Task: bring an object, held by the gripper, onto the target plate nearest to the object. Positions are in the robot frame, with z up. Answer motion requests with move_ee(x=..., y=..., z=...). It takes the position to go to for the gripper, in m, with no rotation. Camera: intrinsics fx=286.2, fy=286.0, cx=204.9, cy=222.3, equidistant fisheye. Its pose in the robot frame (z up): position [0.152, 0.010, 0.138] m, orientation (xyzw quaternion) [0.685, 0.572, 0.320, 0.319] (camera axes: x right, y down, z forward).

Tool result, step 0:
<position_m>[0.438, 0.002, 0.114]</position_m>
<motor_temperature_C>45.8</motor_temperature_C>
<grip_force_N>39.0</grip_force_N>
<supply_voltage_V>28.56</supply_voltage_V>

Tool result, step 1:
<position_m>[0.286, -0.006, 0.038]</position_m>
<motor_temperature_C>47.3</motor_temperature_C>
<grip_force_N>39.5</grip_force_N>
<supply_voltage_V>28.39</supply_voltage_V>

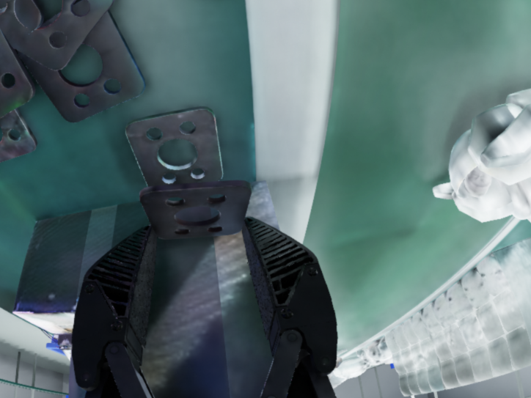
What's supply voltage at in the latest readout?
28.39 V
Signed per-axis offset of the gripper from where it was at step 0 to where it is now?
[-0.152, -0.008, -0.076]
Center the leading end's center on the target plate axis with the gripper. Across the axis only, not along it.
move_ee(x=0.279, y=-0.015, z=0.038)
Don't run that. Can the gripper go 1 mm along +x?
move_ee(x=0.287, y=-0.006, z=0.038)
